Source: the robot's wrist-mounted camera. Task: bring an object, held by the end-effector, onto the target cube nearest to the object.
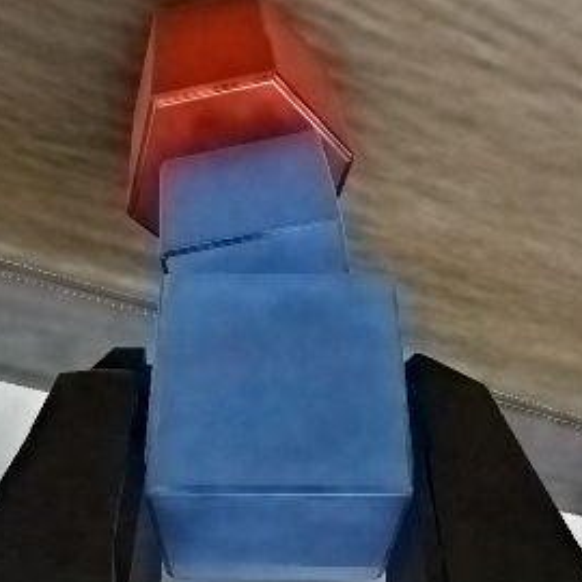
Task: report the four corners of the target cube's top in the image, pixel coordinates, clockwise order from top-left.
(154, 253), (343, 215), (364, 366), (200, 396)

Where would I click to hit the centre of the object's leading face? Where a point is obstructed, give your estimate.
(275, 338)

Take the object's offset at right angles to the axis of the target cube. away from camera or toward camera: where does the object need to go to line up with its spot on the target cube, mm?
away from camera, 8.2 mm

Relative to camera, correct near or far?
Far

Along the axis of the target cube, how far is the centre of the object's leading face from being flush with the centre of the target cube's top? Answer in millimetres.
16.2 mm

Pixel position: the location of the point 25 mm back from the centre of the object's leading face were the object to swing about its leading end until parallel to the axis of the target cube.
(294, 475)

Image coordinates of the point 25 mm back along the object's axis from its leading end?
(276, 508)

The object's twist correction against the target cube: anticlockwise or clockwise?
The twist correction is anticlockwise.

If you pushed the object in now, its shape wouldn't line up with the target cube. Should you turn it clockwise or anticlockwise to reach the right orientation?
Turn it anticlockwise.

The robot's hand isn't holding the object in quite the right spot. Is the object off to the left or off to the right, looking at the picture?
It's off to the right.

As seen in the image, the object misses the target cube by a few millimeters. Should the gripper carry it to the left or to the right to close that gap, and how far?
To the left, 0.9 mm

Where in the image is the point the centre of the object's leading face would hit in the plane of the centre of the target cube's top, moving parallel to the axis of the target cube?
(266, 270)

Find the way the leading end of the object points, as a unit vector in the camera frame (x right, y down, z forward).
[0.01, -0.86, 0.52]

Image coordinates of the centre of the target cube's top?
(266, 313)

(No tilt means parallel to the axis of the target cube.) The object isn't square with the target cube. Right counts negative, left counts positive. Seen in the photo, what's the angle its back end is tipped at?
6°

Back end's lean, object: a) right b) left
b

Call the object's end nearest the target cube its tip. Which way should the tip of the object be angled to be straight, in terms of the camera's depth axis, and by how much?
Away from the camera, 17°

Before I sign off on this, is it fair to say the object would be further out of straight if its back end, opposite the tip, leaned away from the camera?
Yes
